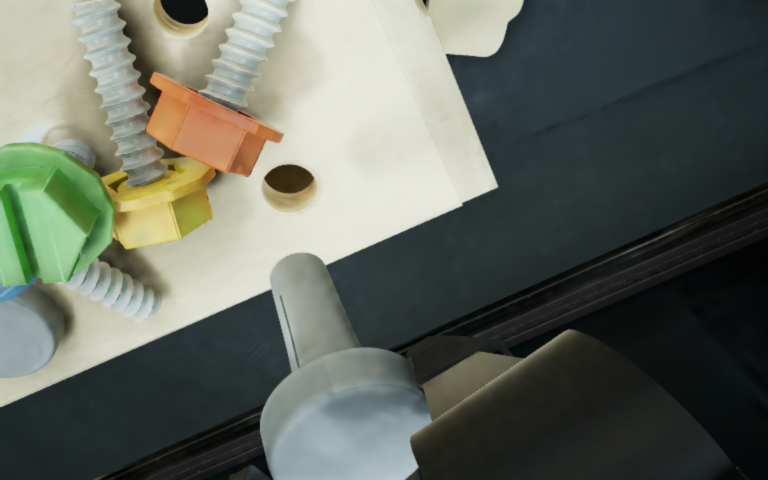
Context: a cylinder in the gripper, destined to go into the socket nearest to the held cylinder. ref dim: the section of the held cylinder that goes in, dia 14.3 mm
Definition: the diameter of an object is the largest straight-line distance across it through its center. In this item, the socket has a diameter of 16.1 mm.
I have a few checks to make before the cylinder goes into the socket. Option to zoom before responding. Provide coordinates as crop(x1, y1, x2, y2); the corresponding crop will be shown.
crop(100, 110, 470, 480)
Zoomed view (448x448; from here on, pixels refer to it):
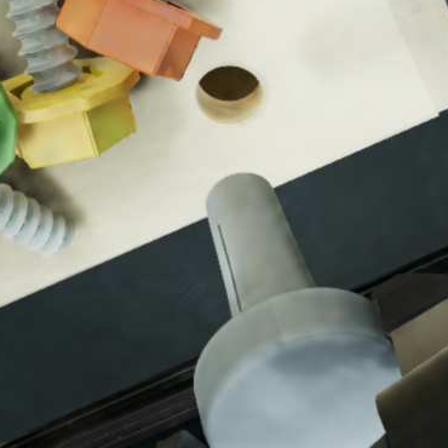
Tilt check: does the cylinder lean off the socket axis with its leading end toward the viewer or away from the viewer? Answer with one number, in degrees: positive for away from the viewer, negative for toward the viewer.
0
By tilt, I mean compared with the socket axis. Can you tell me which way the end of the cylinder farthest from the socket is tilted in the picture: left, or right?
Right
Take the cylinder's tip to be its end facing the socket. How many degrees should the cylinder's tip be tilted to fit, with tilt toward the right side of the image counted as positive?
10°
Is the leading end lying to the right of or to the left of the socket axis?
Right
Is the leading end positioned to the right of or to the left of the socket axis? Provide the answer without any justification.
Right
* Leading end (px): (240, 200)
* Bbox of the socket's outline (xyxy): [195, 65, 263, 124]
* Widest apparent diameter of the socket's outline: 68 px
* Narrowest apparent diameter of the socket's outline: 58 px
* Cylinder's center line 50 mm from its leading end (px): (304, 387)
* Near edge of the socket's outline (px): (228, 65)
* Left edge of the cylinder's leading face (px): (205, 205)
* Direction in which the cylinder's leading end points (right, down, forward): [-0.29, -0.54, 0.79]
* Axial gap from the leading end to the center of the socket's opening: 42.1 mm
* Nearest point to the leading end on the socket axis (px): (231, 198)
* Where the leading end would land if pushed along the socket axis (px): (236, 97)
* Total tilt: 10°
